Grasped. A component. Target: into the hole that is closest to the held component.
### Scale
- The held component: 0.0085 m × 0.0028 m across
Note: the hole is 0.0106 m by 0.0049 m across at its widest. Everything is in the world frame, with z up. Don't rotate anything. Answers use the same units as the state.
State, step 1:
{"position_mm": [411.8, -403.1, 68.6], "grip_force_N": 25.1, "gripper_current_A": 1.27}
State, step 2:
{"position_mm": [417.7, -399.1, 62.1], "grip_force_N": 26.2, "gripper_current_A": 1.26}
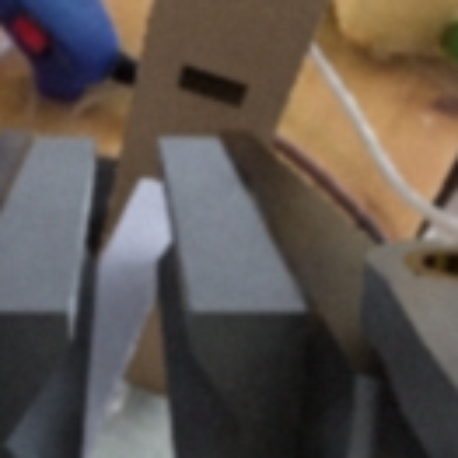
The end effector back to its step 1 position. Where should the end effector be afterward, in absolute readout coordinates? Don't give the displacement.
[411.8, -403.1, 68.6]
